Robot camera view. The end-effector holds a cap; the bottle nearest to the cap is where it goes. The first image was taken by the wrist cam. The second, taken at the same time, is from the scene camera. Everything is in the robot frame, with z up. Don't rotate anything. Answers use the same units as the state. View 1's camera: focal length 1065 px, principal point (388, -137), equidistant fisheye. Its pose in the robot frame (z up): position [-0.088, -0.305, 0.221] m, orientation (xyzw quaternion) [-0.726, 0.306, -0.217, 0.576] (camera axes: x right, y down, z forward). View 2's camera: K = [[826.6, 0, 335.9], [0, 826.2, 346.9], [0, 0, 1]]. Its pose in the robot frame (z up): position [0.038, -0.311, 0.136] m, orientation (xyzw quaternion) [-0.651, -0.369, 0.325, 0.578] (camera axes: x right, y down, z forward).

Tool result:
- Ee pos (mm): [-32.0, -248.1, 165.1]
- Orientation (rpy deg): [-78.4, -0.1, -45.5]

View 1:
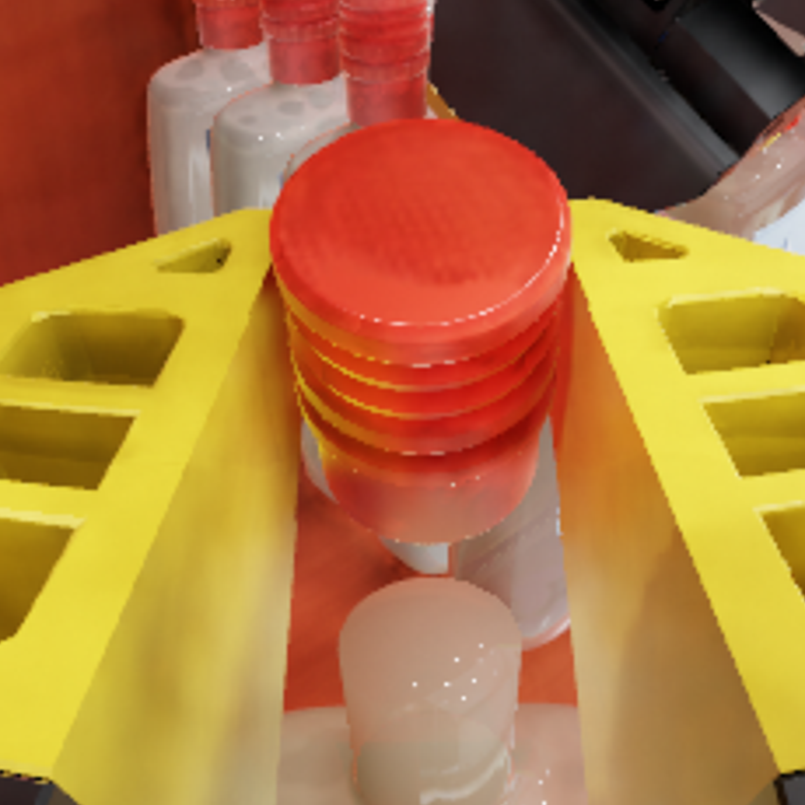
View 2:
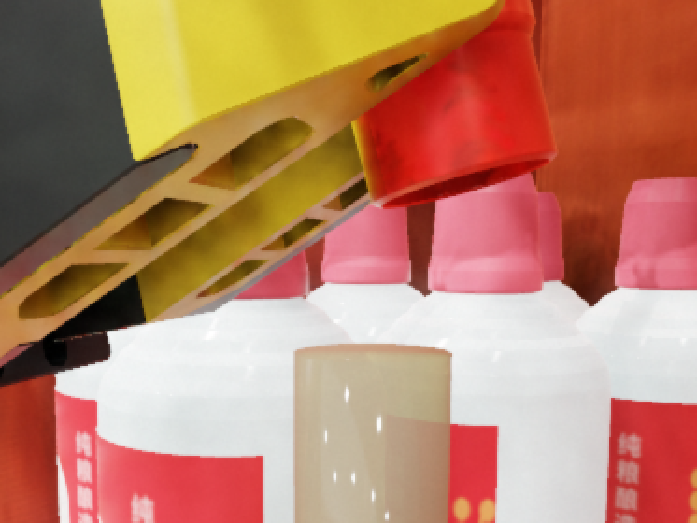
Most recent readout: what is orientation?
[-78.4, -0.1, -45.5]
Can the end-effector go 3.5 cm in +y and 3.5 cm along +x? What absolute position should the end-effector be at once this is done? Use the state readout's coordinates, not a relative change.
[3.0, -213.1, 165.1]
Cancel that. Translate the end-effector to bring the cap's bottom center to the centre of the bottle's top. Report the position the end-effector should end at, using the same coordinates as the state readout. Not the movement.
[-39.6, -255.1, 146.1]
